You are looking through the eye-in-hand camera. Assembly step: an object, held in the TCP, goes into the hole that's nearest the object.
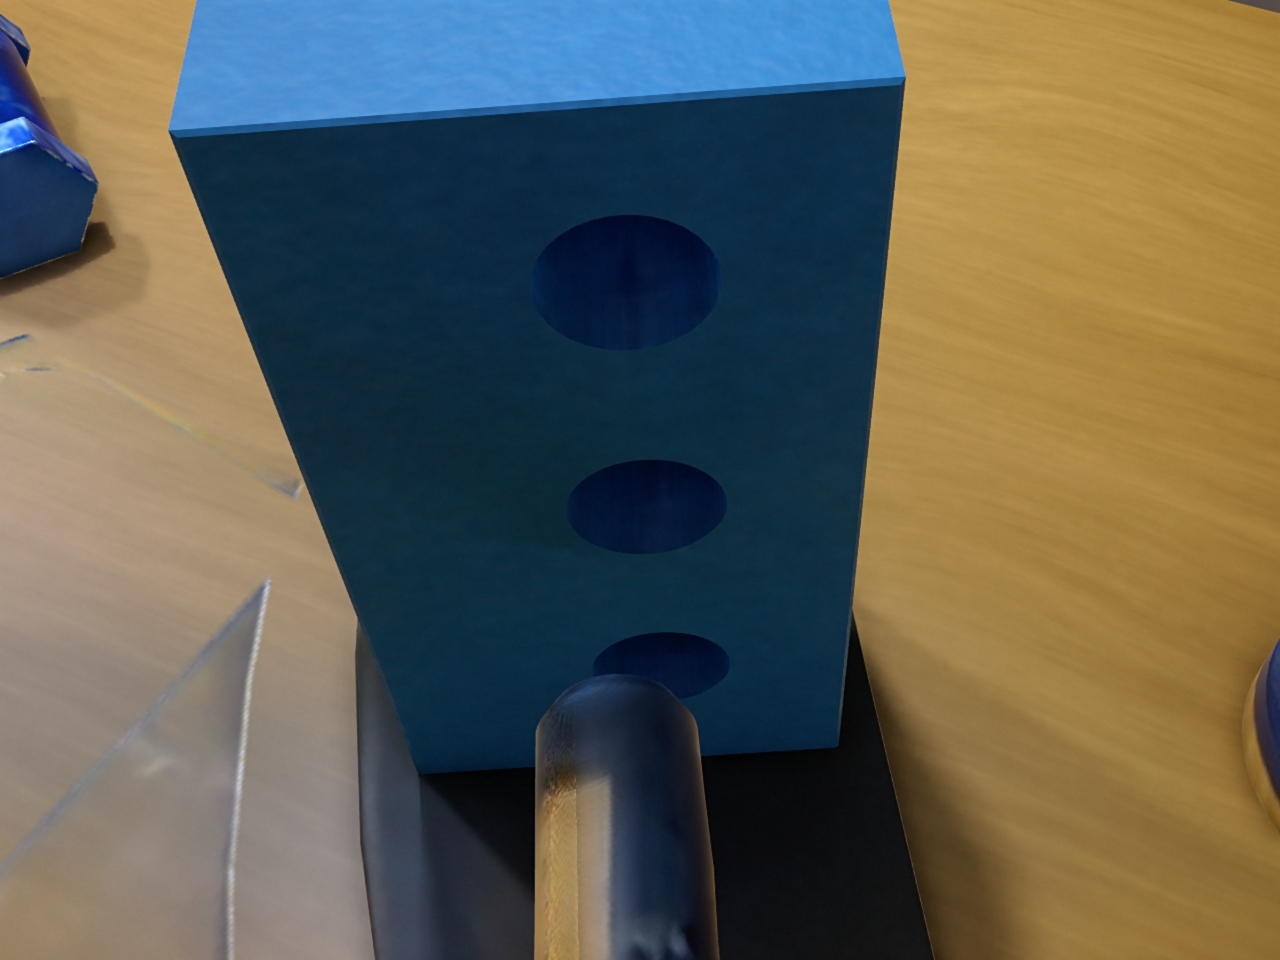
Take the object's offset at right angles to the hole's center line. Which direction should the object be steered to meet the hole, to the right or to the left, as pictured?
It should be steered to the right.

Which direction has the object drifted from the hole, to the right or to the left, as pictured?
It has drifted to the left.

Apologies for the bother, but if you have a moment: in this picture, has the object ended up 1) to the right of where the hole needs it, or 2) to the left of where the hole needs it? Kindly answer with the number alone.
2

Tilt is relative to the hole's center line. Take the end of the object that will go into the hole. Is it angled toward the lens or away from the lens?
Away from the lens

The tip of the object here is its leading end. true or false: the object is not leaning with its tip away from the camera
false

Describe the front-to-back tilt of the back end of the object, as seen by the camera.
Leaning toward the camera

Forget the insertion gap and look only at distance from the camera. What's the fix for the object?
Move it toward the camera.

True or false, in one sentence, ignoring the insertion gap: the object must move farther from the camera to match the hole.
False, it must not move farther from the camera.

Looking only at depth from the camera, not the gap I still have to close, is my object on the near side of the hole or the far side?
It's on the far side.
